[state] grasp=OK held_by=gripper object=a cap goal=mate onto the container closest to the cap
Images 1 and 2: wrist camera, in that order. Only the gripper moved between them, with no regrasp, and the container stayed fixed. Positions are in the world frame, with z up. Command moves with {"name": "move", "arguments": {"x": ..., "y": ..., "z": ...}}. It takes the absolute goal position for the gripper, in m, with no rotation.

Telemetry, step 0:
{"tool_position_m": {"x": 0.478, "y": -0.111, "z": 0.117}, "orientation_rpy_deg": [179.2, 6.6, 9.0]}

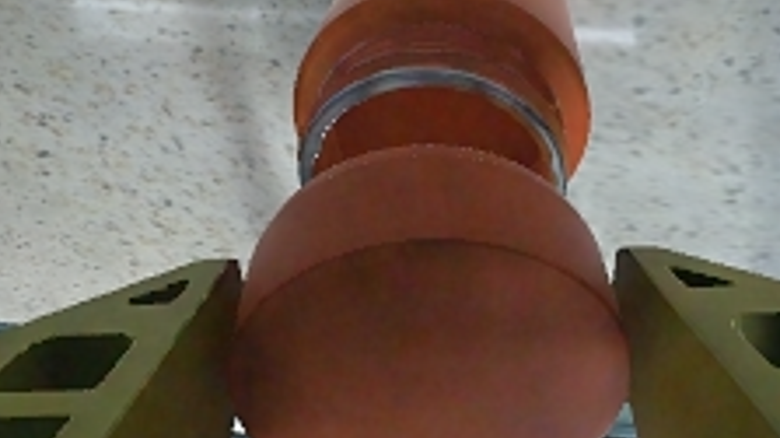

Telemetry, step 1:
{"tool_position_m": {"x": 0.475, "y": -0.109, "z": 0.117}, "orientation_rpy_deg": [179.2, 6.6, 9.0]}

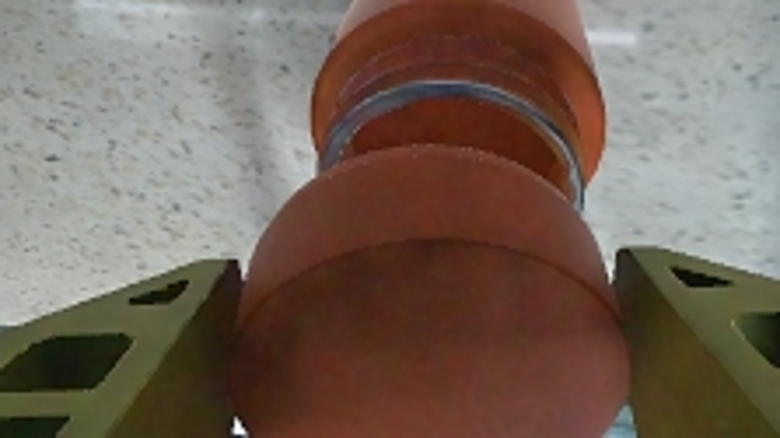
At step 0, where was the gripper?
{"x": 0.478, "y": -0.111, "z": 0.117}

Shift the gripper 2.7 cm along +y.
{"name": "move", "arguments": {"x": 0.475, "y": -0.082, "z": 0.117}}

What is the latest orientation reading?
[179.2, 6.6, 9.0]
